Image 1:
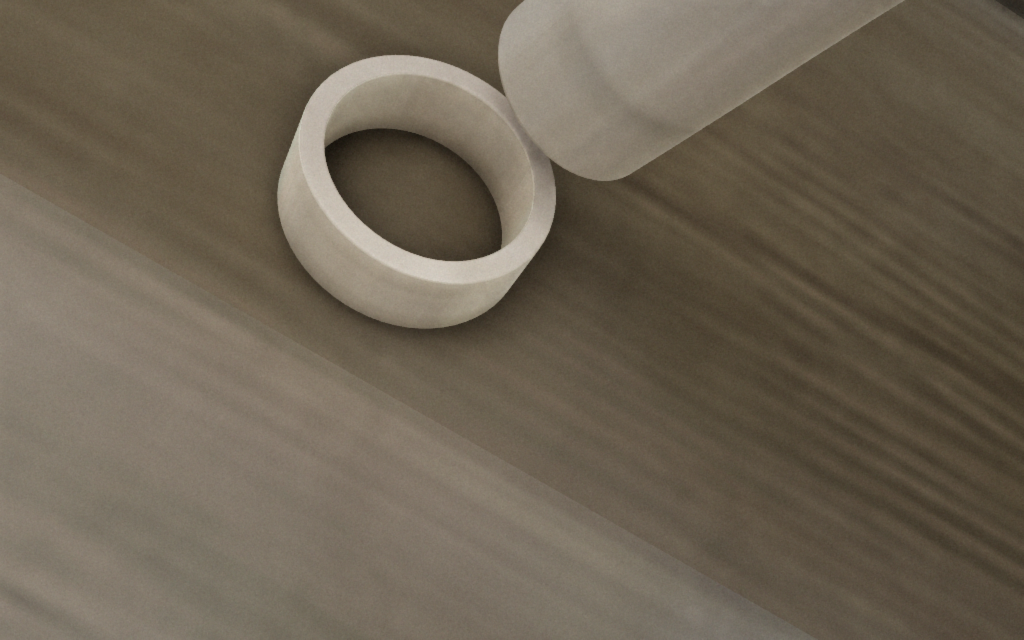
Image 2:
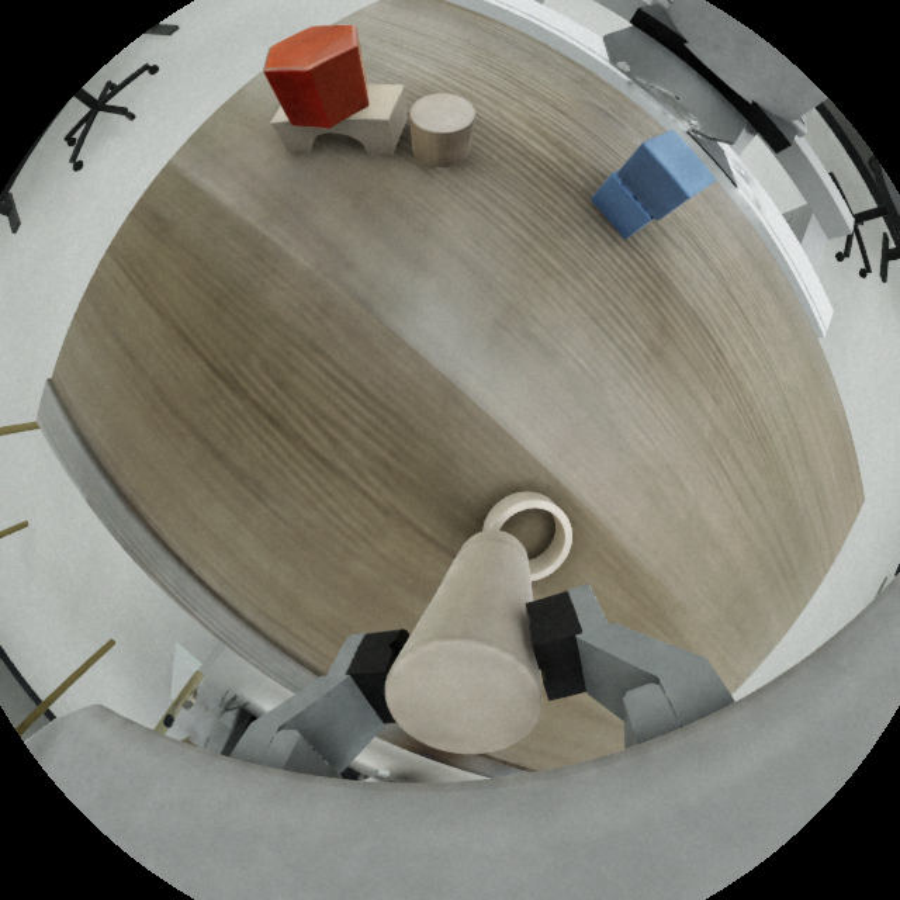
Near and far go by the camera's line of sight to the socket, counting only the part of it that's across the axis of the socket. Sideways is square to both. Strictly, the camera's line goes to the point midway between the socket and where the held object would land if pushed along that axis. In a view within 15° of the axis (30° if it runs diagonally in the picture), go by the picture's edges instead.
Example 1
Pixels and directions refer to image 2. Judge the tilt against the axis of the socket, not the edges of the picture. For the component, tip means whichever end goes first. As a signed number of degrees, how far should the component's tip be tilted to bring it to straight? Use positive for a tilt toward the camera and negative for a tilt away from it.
+14°
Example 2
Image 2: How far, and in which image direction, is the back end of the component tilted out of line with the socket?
7° to the left
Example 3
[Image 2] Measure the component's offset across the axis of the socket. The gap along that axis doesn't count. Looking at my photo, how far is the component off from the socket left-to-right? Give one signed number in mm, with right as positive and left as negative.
-19 mm
